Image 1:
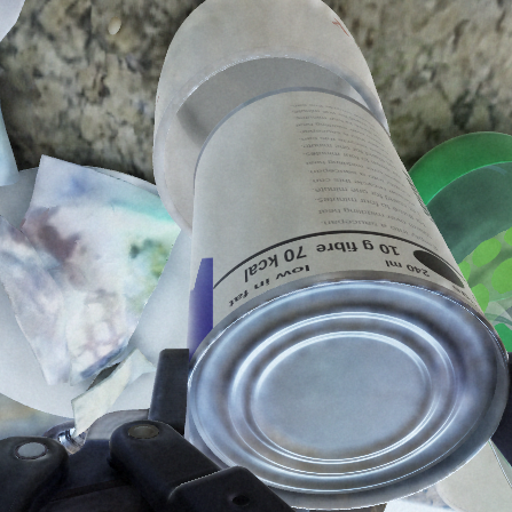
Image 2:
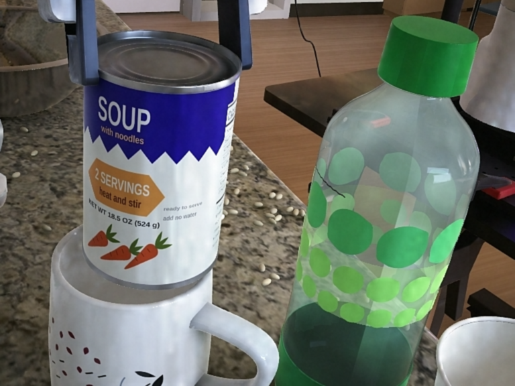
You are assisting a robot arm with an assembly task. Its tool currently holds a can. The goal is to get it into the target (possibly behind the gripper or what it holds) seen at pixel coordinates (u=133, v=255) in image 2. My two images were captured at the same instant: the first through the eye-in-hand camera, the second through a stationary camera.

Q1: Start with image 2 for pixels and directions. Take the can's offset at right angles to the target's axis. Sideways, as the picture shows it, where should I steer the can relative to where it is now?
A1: Further left

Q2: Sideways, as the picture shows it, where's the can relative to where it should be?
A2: Too far right

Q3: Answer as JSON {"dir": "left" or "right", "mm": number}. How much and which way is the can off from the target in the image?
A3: {"dir": "right", "mm": 9.5}
